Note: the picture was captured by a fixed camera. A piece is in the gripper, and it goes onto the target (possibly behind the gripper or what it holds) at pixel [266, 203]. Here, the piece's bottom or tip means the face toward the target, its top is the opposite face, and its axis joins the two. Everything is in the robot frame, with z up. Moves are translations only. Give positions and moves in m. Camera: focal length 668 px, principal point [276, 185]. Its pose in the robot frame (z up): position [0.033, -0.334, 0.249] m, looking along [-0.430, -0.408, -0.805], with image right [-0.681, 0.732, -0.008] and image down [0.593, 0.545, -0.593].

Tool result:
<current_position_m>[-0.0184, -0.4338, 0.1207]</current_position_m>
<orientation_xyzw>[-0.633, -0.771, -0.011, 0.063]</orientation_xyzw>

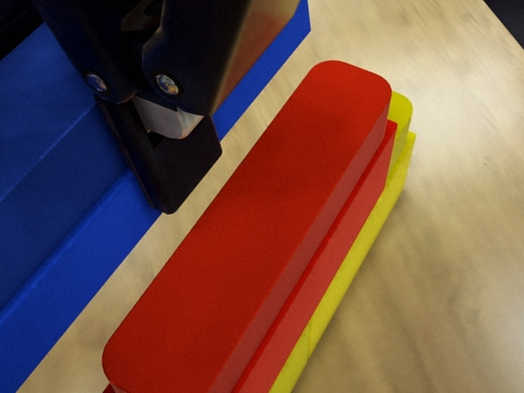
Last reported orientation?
[-0.633, -0.771, -0.011, 0.063]
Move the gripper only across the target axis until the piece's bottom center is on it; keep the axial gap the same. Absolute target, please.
[-0.0416, -0.4099, 0.1207]
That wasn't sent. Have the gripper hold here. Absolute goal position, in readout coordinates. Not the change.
[-0.0184, -0.4338, 0.1207]
